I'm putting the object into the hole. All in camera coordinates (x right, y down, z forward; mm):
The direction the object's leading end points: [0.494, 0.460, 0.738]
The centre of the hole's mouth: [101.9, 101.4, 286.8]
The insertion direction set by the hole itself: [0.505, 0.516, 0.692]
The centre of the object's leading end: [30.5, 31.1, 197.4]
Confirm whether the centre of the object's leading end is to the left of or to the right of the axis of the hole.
Left
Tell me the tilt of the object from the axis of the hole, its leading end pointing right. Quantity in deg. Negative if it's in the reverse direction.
-0.6
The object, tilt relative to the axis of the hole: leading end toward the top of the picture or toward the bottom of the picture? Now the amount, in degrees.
4.1° up
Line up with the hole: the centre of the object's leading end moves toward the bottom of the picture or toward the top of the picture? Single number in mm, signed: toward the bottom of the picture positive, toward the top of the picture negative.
2.9
